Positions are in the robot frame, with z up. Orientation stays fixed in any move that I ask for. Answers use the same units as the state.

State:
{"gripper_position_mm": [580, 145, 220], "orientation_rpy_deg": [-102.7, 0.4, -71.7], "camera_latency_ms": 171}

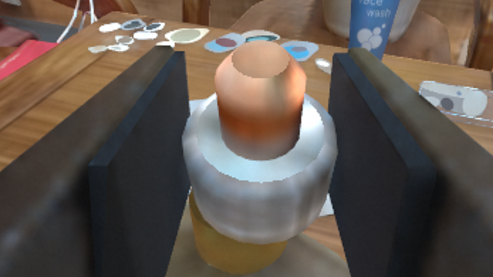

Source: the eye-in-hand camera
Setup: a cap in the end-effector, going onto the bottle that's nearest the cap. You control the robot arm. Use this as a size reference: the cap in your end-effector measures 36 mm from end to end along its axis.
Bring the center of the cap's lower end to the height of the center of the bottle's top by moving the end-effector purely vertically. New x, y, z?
[580, 145, 214]
